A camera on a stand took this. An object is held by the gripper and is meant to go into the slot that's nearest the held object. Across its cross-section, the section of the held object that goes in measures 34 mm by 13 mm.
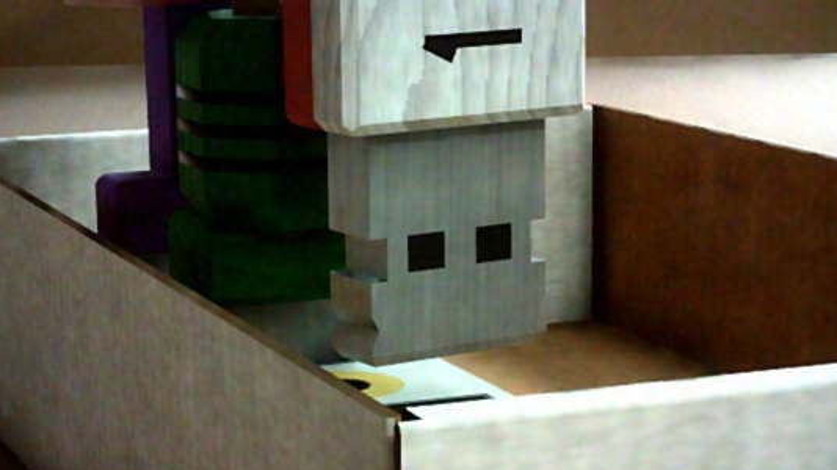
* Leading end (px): (439, 349)
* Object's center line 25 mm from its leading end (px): (437, 199)
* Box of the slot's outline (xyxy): [265, 396, 523, 443]
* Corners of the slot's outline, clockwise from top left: (265, 419), (480, 396), (523, 419), (301, 443)
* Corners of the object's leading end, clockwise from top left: (333, 355), (502, 330), (545, 342), (372, 369)
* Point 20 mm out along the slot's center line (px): (392, 301)
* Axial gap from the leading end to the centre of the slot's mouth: 12.3 mm
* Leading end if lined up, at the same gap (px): (393, 347)
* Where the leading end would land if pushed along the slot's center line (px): (440, 421)
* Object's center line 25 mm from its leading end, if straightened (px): (438, 199)

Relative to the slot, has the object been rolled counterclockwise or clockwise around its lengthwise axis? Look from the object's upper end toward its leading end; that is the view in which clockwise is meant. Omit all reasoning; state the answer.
Counterclockwise

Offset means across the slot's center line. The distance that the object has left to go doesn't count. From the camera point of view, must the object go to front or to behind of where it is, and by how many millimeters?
To behind, 2.2 mm

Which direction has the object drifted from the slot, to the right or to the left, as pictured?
It has drifted to the right.

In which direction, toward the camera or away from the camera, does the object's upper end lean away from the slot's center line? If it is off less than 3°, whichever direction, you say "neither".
neither

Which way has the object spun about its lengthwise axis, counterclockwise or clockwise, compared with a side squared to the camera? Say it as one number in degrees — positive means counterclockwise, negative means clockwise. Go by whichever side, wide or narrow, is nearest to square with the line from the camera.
+32.7
